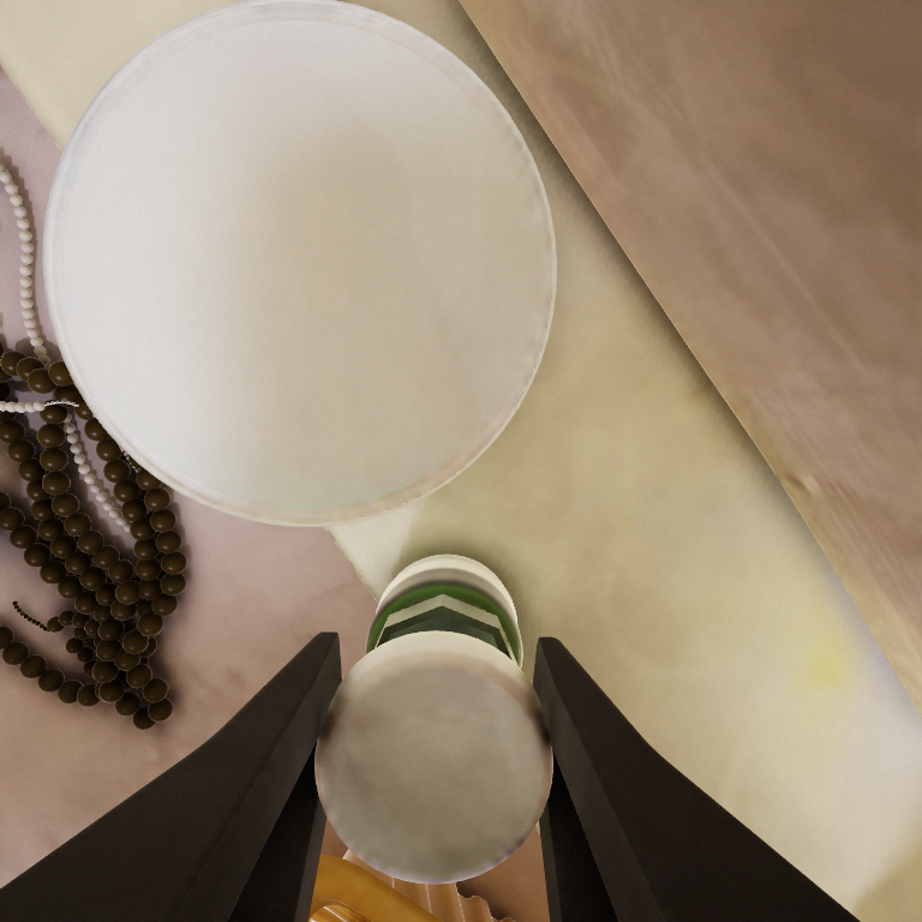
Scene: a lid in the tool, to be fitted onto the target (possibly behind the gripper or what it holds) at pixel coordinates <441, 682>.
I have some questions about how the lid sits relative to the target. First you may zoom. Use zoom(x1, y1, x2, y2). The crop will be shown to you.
zoom(250, 500, 670, 920)
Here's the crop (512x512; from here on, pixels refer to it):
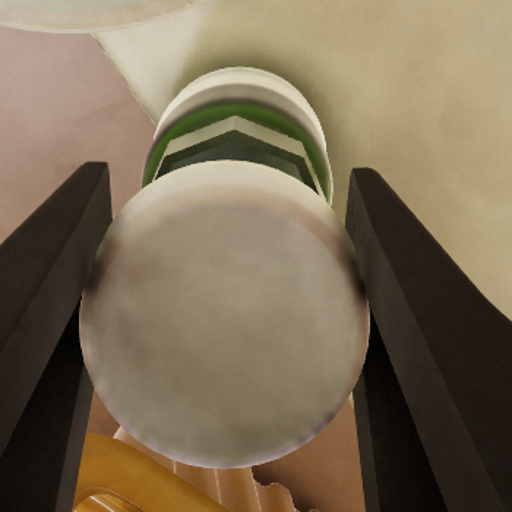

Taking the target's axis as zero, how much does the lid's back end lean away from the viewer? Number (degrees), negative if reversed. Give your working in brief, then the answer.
If it were straight, the lid would be seen about 30° from end-on
It's seen about 26° from end-on
Its back end leans 30 - 26 = 4° toward the viewer, so its leading end points away from the viewer
Answer: -4

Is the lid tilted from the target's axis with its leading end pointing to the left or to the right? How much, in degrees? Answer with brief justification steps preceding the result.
Leading end at (226, 292)
10 mm back along its center line: (224, 337)
If it were straight, that would be at (222, 343)
The difference has a component of 0.9 px to the right
At about 9.25 px/mm, that's 0.9 / 9.25 = 0.1 mm
Its back end leans asin(0.1 / 10) = 1° that way, so its leading end points to the left
Answer: 1° left

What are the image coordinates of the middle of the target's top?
(233, 223)

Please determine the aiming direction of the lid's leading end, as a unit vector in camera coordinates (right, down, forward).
[-0.01, -0.07, 1.00]

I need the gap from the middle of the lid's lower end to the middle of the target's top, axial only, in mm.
17.5

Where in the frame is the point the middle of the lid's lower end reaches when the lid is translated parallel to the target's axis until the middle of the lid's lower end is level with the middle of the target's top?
(232, 225)

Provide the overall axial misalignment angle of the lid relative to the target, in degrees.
4
